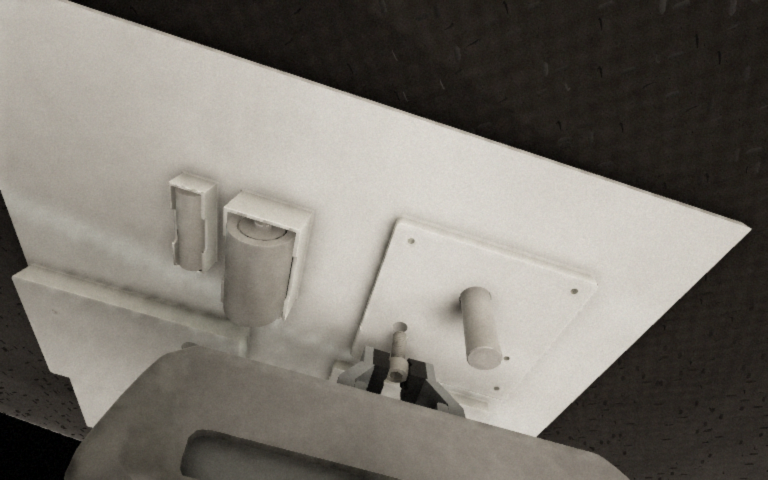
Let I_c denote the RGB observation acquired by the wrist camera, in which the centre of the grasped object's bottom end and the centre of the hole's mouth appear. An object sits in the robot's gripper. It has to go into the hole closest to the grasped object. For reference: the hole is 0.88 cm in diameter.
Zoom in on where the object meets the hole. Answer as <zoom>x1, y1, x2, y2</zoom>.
<zoom>360, 300, 460, 400</zoom>
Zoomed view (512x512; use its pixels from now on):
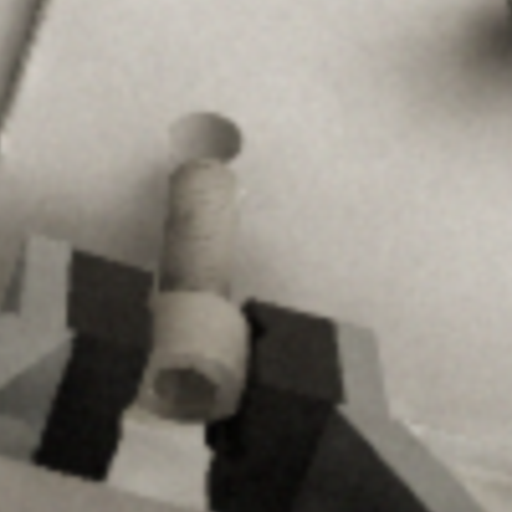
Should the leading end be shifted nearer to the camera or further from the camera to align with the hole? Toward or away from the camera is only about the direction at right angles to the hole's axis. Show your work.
Leading end at (205, 181), hole at (204, 140)
Gap along the axis ≈ 2.9 mm
Pushed straight in, it lands at (207, 163)
Its miss has a component of 23.1 px further from the camera
Scale that way ≈ 5.89 px/mm
Offset = 23.1 / 5.89 = 3.9 mm
Final answer: Nearer
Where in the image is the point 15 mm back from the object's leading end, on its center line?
(195, 285)
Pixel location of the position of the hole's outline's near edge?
(207, 113)
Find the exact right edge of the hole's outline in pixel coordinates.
(242, 144)
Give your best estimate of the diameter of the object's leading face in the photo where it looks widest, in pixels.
69
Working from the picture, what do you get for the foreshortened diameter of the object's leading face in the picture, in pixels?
46
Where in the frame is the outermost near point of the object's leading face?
(207, 158)
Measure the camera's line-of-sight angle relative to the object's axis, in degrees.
49
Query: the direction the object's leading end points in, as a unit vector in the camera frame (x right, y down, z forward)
[0.11, -0.55, 0.83]
